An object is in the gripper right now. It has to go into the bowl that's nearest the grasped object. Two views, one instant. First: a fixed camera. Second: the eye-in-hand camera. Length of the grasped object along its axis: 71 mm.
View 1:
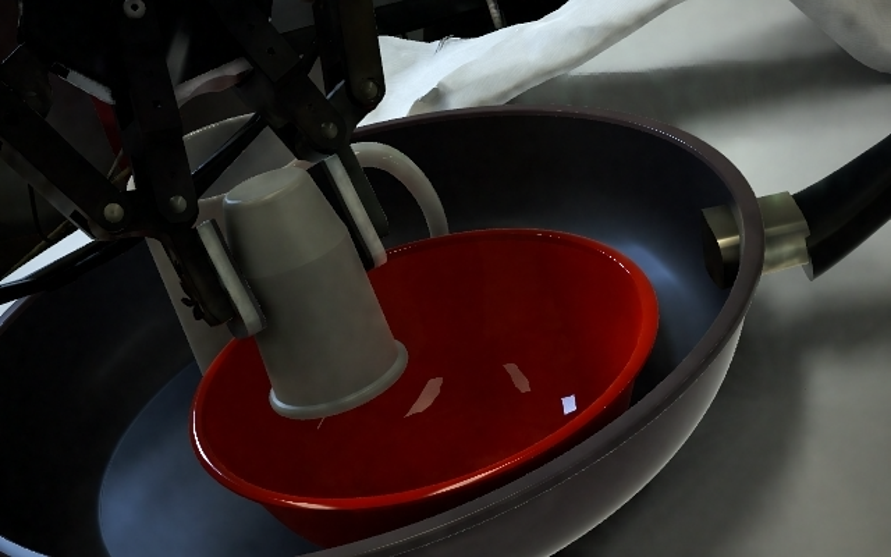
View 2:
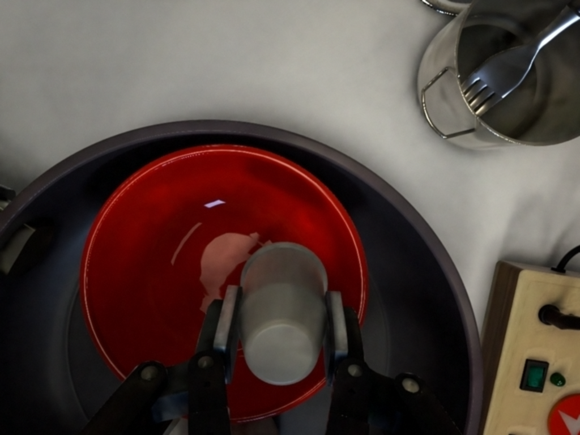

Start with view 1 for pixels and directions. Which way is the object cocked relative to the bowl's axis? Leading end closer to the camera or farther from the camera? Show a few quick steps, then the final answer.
Leading end at (341, 382)
50 mm back along its center line: (287, 244)
If it were straight, that would be at (293, 249)
The difference has a component of 7.9 px farther from the camera
At about 1.39 px/mm, that's 7.9 / 1.39 = 5.7 mm
Its rear end leans asin(5.7 / 50) = 7° that way, so its leading end points closer to the camera
Final answer: Closer

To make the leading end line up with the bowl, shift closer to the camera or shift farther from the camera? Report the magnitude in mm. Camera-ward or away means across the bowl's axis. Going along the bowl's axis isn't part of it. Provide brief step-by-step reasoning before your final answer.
View 1: leading end at (341, 382), bowl at (418, 349)
View 2: leading end at (284, 282), bowl at (224, 289)
Let g be the gap along the axis, d the offset away from view 1's camera, and s the offset to the right in view 1
s ≈ -27.5 mm
In view 1 it looks -2.5 mm out along the axis: 0.86 g + 0.51 d + 0.02 s = -2.5
In view 2 it looks -17.0 mm out along the axis: 0.31 g + 0.95 d + 0.04 s = -17.0
Solving: g = 9.5 mm, d = -19.8 mm
Final answer: Farther, 19.8 mm

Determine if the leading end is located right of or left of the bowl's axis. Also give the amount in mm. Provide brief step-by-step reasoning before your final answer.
Leading end at (341, 382), bowl at (418, 349)
Gap along the axis ≈ 9.3 mm
Pushed straight in, it lands at (349, 406)
Its miss has a component of 83.5 px left
Scale that way ≈ 3.03 px/mm
Offset = 83.5 / 3.03 = 27.6 mm
Final answer: Left, 27.6 mm

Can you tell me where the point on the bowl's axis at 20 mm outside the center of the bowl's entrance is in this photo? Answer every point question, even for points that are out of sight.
(402, 299)

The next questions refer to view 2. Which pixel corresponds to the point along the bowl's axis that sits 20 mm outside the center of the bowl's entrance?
(219, 301)

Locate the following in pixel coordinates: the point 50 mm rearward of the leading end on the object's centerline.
(282, 327)

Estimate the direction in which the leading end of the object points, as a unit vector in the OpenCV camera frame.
[0.00, -0.22, 0.98]

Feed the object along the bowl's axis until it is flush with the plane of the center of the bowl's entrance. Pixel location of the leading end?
(284, 277)

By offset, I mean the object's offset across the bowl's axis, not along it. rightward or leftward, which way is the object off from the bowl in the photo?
rightward

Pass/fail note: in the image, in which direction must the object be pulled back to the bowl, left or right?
Left

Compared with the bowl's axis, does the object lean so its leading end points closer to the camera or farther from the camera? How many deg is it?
Closer, 7°
